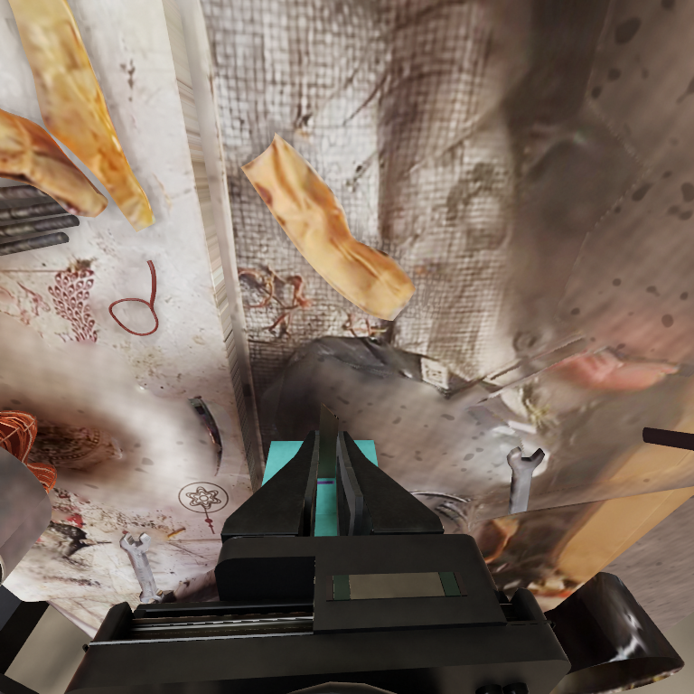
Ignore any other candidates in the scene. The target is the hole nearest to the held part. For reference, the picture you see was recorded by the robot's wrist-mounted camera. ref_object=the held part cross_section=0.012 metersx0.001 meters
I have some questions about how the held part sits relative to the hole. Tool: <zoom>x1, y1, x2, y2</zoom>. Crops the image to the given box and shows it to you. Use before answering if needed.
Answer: <zoom>280, 430, 380, 530</zoom>
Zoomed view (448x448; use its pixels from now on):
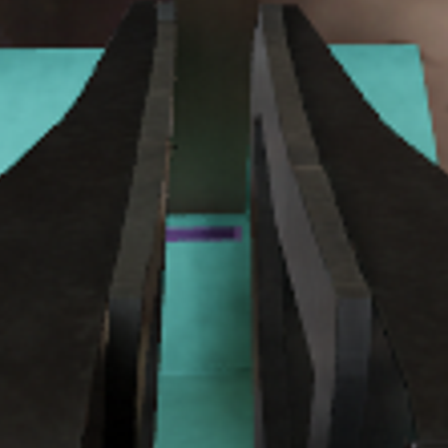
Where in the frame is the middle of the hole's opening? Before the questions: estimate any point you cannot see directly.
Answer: [187, 234]
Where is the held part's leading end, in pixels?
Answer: [201, 211]
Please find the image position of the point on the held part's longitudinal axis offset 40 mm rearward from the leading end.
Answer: [209, 24]
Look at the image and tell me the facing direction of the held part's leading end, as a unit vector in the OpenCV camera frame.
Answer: [-0.07, 0.82, 0.57]
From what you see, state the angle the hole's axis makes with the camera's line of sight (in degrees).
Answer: 35.3°
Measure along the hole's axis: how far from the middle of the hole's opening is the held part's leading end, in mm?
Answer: 1.2 mm
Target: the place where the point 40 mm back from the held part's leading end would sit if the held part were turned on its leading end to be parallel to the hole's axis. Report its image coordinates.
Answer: [203, 1]
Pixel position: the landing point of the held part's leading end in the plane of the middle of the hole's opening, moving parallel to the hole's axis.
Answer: [201, 217]
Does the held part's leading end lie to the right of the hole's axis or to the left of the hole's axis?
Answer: Right
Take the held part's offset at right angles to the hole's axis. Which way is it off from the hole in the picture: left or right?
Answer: Right
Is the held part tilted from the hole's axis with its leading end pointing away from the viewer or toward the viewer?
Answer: Away
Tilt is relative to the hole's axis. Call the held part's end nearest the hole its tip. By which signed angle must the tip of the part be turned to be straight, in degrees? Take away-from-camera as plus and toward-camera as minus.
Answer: -5.2°
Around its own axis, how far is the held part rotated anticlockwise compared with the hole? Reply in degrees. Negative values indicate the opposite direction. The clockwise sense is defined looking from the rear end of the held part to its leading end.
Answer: 0.2
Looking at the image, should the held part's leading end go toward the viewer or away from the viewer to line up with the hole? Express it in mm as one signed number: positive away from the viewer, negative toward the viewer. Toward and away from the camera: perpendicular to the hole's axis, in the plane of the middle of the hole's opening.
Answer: -2.5
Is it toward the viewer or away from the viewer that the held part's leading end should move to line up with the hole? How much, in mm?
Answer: Toward, 2.5 mm
